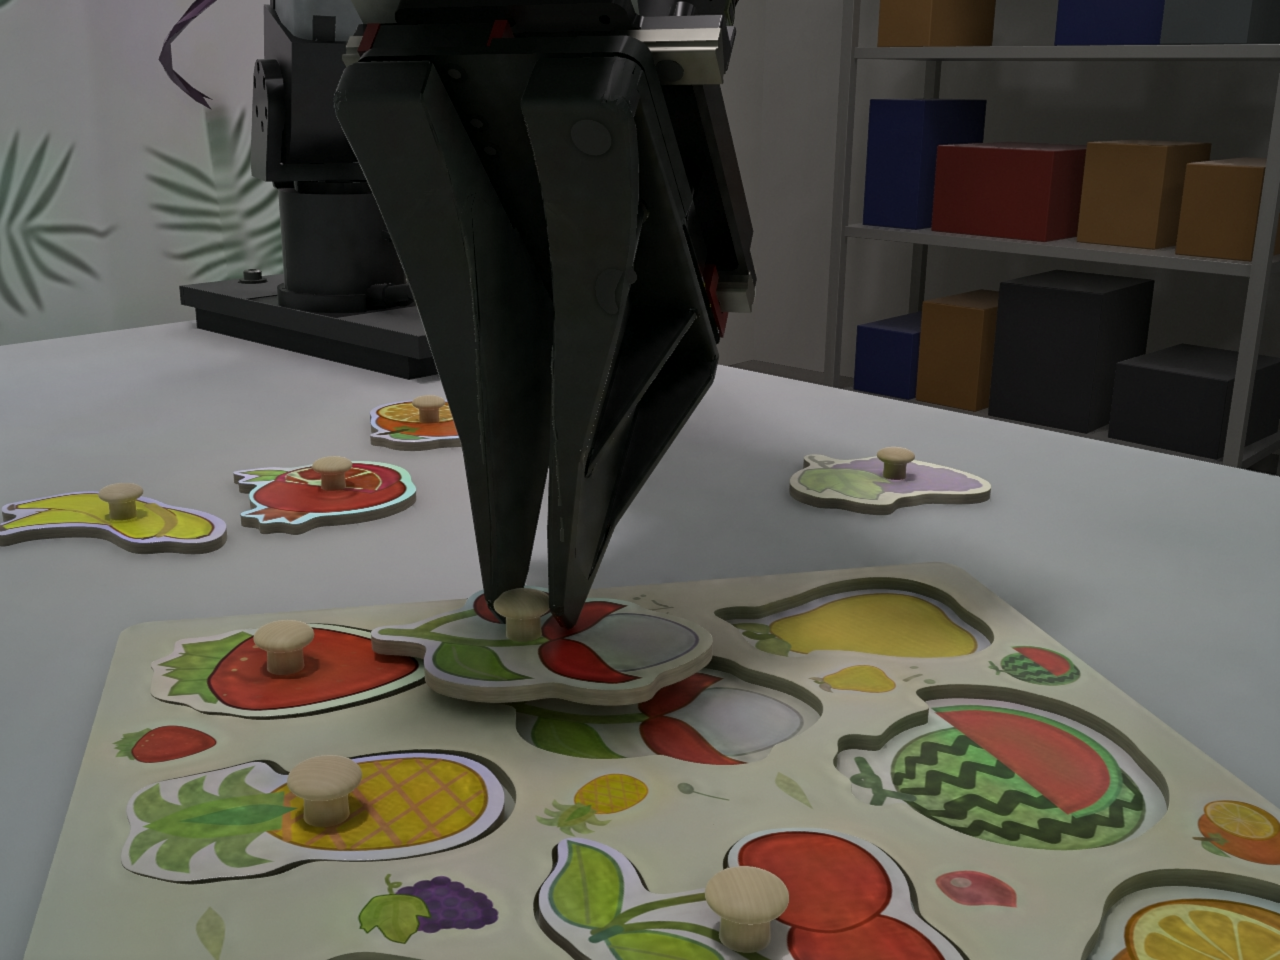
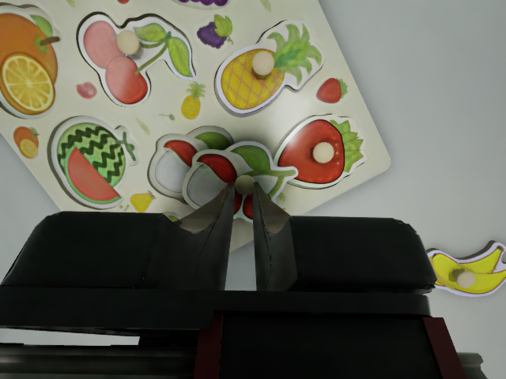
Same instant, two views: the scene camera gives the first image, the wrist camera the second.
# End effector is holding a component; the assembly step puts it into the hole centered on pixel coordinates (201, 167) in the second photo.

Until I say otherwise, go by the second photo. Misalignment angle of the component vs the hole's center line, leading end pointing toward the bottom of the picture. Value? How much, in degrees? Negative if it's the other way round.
1
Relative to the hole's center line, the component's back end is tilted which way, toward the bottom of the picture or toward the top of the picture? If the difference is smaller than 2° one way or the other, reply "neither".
neither
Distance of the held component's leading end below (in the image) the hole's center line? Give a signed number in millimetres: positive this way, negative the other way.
9.0
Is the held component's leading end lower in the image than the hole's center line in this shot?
Yes
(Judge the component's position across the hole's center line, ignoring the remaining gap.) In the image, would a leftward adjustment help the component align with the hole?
Yes
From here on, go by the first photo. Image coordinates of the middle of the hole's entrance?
[642, 701]
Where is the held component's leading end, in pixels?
[542, 652]
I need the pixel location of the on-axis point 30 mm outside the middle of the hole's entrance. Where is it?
[644, 572]
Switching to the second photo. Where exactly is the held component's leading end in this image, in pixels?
[239, 181]
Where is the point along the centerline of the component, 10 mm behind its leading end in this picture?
[238, 184]
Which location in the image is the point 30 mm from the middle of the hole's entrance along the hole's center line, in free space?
[188, 173]
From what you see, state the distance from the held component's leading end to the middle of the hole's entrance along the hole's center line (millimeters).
4.3 mm
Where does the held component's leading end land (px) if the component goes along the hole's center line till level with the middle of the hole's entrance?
[239, 180]
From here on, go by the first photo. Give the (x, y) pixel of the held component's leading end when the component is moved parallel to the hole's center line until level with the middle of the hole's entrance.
[542, 669]
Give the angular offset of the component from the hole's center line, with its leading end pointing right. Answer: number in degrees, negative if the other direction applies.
1
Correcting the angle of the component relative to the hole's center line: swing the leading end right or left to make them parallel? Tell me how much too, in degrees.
Left, 1°
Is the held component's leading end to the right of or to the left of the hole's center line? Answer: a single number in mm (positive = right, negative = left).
-22.4
